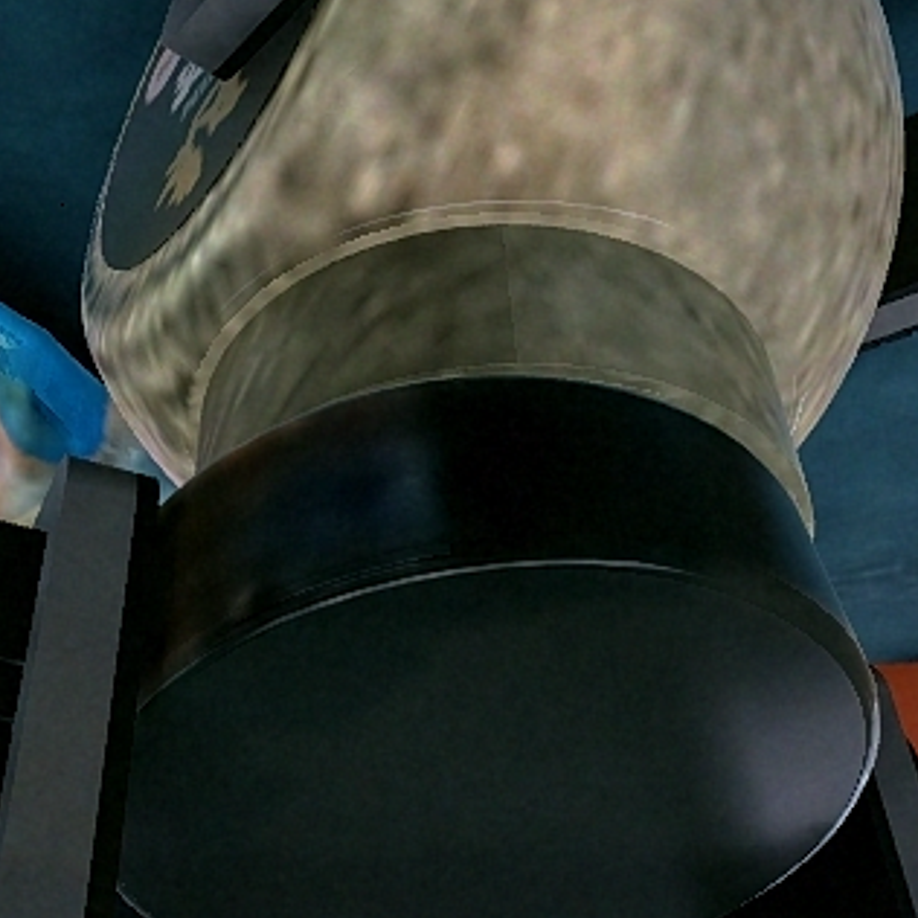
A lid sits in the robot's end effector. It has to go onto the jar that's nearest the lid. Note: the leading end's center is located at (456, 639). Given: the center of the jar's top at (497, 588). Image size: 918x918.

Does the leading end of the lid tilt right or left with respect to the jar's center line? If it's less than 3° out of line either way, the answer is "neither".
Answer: left
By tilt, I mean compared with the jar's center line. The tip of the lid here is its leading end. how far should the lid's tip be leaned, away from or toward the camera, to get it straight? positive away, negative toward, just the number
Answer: -6.4°
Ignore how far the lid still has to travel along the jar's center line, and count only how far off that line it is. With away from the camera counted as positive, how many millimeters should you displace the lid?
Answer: -0.7 mm
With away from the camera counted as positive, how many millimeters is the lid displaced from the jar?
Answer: 0.7 mm
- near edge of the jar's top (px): (487, 372)
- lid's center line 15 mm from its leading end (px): (481, 790)
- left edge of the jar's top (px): (189, 607)
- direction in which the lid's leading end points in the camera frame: [-0.08, -0.69, 0.72]
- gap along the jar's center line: 4.5 mm
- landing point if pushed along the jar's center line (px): (453, 595)
